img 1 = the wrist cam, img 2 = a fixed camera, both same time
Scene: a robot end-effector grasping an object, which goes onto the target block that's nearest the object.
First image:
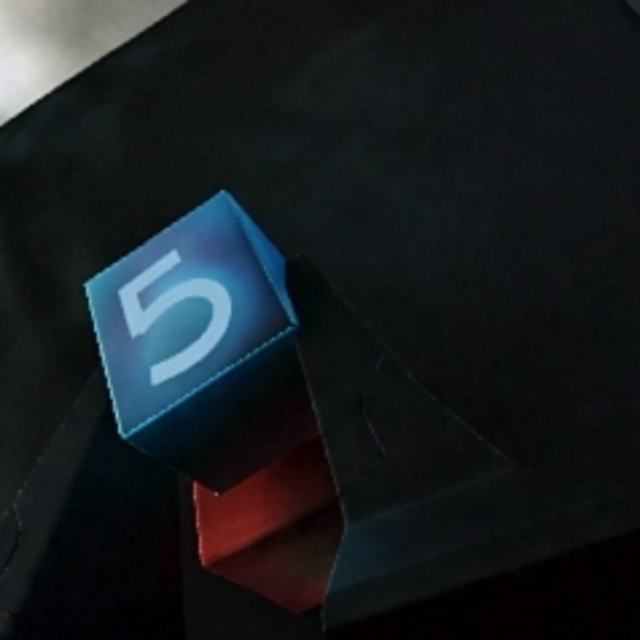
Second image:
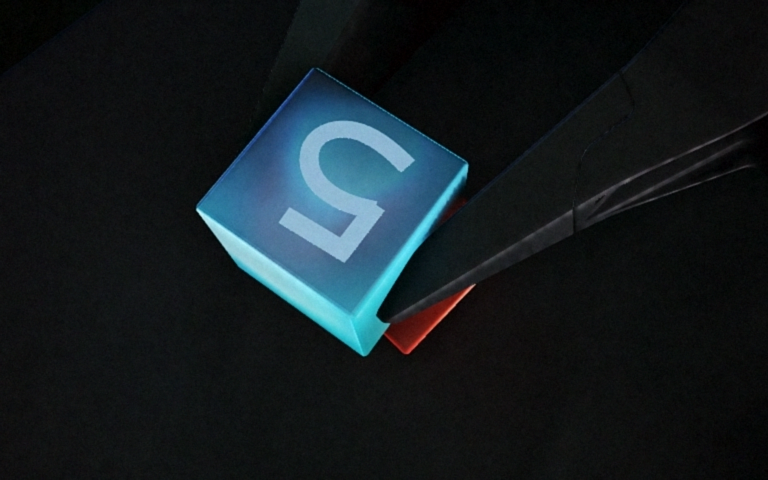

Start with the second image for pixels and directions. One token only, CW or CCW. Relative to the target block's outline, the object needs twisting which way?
CW

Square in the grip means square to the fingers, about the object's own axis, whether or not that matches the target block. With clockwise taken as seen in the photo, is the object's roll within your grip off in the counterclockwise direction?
Yes

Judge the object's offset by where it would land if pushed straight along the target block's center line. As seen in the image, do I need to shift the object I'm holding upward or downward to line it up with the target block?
upward

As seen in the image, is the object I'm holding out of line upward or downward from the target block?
downward

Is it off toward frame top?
No

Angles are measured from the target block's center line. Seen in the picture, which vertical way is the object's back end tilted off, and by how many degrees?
Up, 11°

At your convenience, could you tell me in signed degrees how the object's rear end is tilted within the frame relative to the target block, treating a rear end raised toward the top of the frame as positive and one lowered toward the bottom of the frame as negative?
+11°

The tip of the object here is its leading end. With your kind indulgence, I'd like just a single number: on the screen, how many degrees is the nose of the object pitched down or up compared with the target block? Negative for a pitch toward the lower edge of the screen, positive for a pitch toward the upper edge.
-11°

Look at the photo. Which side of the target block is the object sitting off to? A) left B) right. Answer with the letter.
A
